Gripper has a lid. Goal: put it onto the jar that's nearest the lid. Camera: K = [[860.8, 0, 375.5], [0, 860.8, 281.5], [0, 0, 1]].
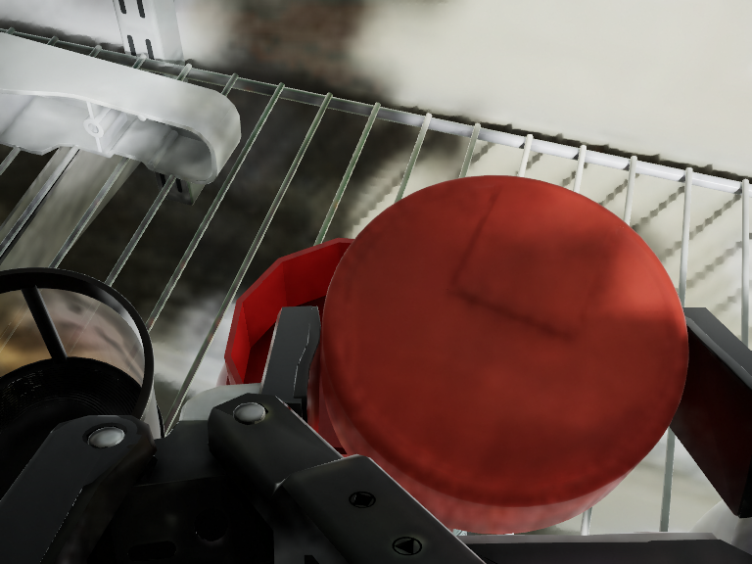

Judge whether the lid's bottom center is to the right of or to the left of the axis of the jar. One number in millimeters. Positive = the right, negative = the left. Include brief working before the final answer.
Bottom at (487, 368), jar at (359, 336)
Gap along the axis ≈ 11.9 mm
Pushed straight on, it lands at (480, 399)
Its miss has a component of 127.1 px to the right
Scale that way ≈ 4.76 px/mm
Offset = 127.1 / 4.76 = 26.7 mm
Answer: 26.7
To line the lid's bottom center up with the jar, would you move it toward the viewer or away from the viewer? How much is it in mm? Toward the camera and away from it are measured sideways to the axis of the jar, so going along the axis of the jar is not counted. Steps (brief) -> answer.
Bottom at (487, 368), jar at (359, 336)
Gap along the axis ≈ 11.9 mm
Pushed straight on, it lands at (480, 399)
Its miss has a component of 47.4 px toward the viewer
Scale that way ≈ 4.01 px/mm
Offset = 47.4 / 4.01 = 11.8 mm
Answer: Away, 11.8 mm
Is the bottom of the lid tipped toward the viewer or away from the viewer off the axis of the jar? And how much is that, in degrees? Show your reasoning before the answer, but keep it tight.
If it were straight, the lid would be seen about 33° from end-on
It's seen about 23° from end-on
Its top leans 33 - 23 = 10° toward the viewer, so its bottom points away from the viewer
Answer: Away, 10 degrees
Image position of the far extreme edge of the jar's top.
(378, 236)
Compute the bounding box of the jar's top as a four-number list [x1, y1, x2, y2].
[227, 237, 490, 455]
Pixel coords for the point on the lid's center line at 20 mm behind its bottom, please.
(502, 327)
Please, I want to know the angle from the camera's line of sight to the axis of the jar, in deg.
34 degrees
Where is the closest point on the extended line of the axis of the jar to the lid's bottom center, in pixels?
(360, 303)
